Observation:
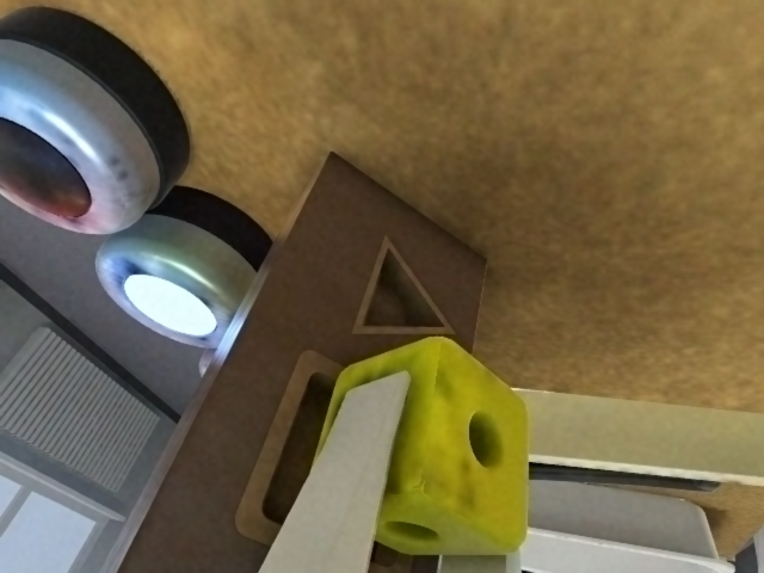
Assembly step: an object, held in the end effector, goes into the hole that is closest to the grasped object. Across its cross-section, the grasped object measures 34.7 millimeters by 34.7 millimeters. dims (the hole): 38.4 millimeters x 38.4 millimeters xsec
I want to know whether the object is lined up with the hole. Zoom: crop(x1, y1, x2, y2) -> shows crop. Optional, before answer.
crop(180, 213, 540, 573)
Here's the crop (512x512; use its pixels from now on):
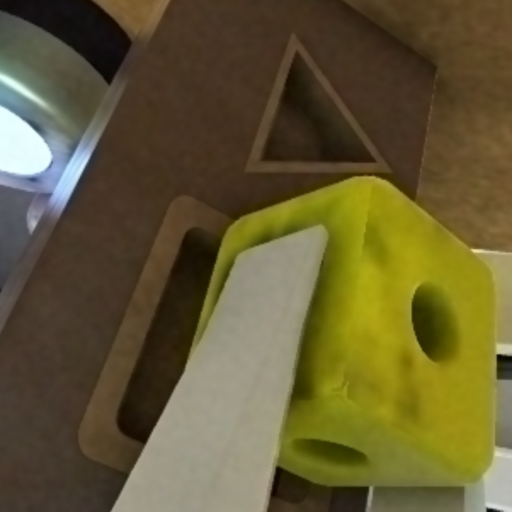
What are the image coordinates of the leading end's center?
(270, 350)
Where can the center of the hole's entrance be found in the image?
(244, 359)
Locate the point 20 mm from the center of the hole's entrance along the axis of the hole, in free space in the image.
(306, 340)
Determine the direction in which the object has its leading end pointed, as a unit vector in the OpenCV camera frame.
[-0.70, 0.33, 0.63]
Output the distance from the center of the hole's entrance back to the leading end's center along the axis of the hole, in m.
0.0085 m
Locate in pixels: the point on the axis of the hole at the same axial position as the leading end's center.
(268, 352)
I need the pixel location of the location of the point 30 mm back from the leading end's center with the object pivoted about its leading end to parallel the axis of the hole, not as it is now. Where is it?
(379, 317)
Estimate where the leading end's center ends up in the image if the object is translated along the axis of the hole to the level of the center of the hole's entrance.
(245, 357)
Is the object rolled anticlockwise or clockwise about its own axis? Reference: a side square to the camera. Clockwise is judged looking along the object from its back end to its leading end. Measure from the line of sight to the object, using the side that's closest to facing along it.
Clockwise
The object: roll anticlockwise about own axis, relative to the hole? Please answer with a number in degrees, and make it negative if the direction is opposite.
1
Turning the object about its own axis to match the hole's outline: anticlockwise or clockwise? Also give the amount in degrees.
Clockwise, 1 deg
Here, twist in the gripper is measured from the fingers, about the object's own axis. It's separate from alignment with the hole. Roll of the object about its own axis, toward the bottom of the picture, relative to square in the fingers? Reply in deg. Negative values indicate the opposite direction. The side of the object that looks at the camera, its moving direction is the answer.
2
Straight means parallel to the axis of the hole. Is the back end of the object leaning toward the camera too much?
No
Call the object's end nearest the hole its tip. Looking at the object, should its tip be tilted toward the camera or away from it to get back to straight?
away
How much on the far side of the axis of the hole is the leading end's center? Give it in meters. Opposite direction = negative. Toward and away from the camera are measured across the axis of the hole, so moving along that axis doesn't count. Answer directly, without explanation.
0.0003
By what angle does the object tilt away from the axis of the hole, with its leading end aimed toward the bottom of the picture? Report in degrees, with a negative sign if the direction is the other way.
-5
